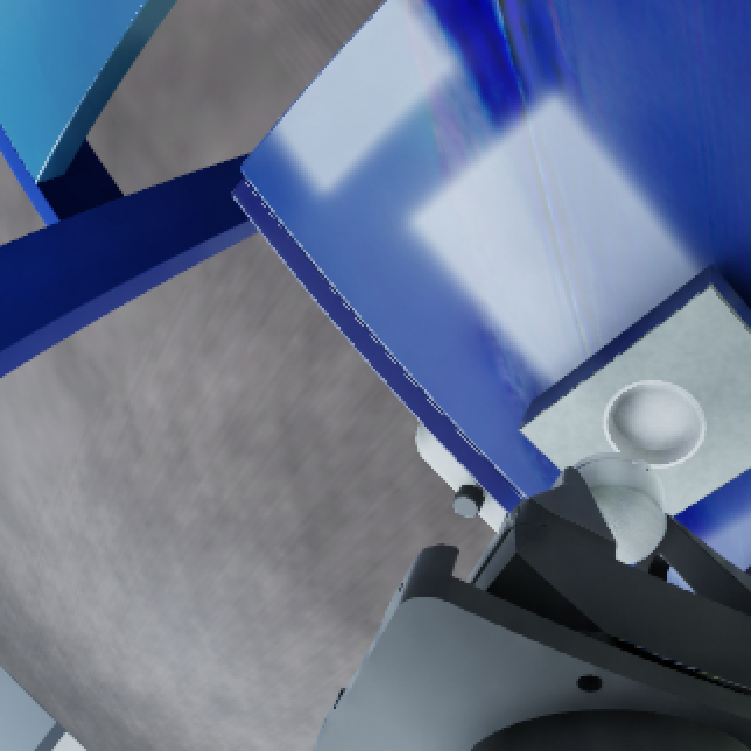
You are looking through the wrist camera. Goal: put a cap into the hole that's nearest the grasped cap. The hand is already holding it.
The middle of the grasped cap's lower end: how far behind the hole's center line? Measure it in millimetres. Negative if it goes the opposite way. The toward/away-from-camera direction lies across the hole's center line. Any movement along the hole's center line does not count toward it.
6.4

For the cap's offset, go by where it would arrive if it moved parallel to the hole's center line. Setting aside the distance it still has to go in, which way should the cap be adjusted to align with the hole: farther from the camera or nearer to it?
Nearer

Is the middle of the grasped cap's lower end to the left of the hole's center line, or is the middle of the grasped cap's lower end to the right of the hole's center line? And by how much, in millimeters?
Left, 9.0 mm

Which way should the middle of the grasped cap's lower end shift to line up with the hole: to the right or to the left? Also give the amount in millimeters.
Right, 9.0 mm

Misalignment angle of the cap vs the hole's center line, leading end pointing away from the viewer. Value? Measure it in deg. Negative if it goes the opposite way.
1.8
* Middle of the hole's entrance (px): [654, 425]
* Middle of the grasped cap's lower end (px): [612, 495]
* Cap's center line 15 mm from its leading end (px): [611, 526]
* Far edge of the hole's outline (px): [646, 464]
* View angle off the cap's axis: 35.5 degrees
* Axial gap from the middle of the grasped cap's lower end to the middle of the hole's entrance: 33.7 mm
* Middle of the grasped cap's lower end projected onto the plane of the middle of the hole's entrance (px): [624, 437]
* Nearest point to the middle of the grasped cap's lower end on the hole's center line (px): [645, 484]
